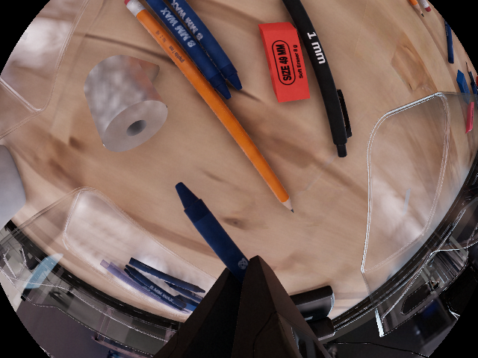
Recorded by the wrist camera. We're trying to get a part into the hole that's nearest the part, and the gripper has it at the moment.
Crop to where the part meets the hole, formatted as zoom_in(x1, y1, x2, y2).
zoom_in(110, 90, 270, 250)
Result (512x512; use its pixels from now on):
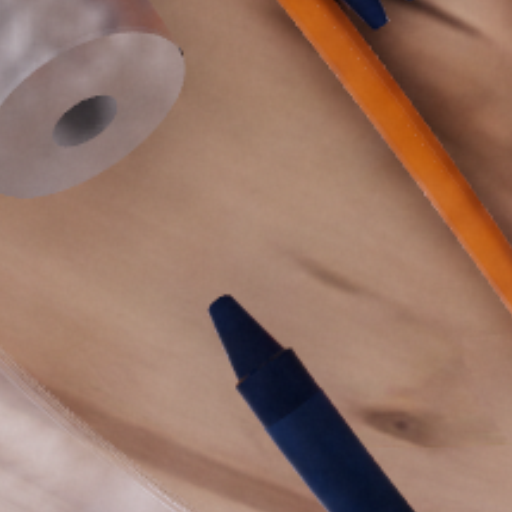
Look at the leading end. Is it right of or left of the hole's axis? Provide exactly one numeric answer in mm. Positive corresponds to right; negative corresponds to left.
2.2
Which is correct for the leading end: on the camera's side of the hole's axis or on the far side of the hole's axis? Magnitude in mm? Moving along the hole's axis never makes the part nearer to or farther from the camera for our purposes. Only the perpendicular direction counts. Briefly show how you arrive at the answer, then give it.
Leading end at (217, 300), hole at (85, 121)
Gap along the axis ≈ 26.7 mm
Pushed straight in, it lands at (108, 126)
Its miss has a component of 16.6 px away from the camera
Scale that way ≈ 4.04 px/mm
Offset = 16.6 / 4.04 = 4.1 mm
Answer: 4.1 mm to the far side
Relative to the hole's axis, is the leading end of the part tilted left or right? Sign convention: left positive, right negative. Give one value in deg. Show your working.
Leading end at (217, 300)
20 mm back along its center line: (318, 443)
If it were straight, that would be at (319, 442)
The difference has a component of 1.4 px left
At about 8.61 px/mm, that's 1.4 / 8.61 = 0.2 mm
Its back end leans asin(0.2 / 20) = 1° that way, so its leading end points right
Answer: -1
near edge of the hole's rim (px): (75, 104)
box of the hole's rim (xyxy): [52, 95, 117, 147]
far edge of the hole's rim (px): (94, 137)
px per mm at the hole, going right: 8.3
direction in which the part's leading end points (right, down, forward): [-0.58, -0.82, -0.02]
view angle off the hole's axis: 58 degrees
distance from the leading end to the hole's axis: 4.7 mm
